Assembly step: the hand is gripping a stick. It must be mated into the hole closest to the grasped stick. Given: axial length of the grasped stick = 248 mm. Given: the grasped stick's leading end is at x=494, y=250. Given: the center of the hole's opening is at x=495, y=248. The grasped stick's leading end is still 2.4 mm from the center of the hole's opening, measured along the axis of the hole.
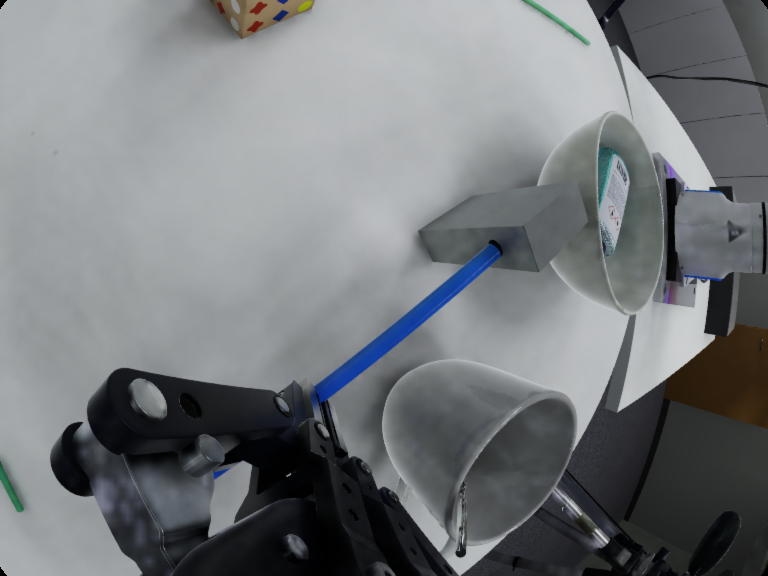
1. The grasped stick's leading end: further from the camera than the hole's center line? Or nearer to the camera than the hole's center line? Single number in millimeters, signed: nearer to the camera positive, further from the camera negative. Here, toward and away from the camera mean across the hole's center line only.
2
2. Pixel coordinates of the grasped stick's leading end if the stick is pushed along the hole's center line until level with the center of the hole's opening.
x=498, y=247
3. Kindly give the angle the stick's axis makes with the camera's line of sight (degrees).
63°
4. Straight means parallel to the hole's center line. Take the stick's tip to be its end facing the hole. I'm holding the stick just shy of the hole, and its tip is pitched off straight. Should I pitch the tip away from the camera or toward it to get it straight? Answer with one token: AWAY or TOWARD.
AWAY
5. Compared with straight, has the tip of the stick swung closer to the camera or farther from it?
closer
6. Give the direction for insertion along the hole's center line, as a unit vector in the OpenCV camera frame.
[0.78, -0.55, 0.30]
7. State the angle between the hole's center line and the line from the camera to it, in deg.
53°
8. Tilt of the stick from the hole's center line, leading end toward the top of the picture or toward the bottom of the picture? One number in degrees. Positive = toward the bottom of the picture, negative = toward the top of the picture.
-1
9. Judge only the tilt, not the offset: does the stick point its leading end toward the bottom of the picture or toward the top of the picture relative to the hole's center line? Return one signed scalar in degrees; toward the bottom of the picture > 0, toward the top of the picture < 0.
-1
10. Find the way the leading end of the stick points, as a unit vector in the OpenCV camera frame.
[0.78, -0.61, 0.13]
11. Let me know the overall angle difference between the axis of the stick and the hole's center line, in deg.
10°
